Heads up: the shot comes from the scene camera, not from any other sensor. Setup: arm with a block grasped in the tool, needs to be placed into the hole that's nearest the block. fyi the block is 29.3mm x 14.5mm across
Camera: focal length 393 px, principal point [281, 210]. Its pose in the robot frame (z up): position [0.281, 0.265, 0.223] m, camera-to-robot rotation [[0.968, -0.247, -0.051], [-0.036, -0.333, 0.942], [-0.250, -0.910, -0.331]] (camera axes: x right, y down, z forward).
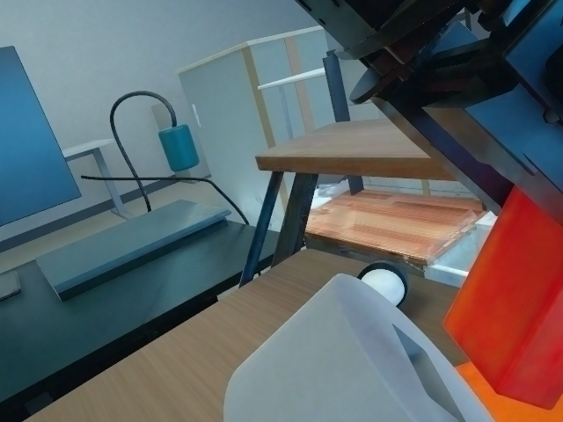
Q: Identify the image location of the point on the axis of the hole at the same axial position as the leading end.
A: [471, 333]
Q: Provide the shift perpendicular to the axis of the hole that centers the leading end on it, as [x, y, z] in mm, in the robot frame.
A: [4.8, 20.0, -7.3]
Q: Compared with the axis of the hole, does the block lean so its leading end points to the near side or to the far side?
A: Far side
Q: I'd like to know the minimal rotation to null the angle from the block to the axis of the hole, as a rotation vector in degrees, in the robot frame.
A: [2, 22, -4]
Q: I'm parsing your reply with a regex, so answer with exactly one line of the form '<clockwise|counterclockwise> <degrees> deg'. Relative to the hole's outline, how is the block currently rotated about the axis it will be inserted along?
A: clockwise 3 deg
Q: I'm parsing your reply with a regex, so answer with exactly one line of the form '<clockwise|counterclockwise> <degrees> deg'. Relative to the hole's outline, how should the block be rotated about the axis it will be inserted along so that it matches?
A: counterclockwise 3 deg
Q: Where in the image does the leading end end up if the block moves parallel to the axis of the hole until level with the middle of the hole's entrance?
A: [434, 406]
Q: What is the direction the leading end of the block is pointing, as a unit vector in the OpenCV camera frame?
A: [-0.34, 0.91, 0.23]
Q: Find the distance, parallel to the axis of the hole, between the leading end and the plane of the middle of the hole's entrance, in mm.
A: 18.4 mm
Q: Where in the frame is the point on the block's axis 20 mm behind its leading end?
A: [527, 296]
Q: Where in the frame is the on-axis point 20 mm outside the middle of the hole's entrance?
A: [475, 330]
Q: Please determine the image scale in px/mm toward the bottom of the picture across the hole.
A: 3.6
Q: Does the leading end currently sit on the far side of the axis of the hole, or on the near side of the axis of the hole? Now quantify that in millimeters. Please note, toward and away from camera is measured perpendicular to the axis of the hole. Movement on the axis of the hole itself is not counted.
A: 20.2 mm to the near side
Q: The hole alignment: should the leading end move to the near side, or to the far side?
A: Far side
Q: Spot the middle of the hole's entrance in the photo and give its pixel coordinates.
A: [426, 370]
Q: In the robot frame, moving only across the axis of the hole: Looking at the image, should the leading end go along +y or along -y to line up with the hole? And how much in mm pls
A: 20.0 mm +y
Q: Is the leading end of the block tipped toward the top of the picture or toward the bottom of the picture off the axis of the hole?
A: Down
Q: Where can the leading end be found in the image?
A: [488, 363]
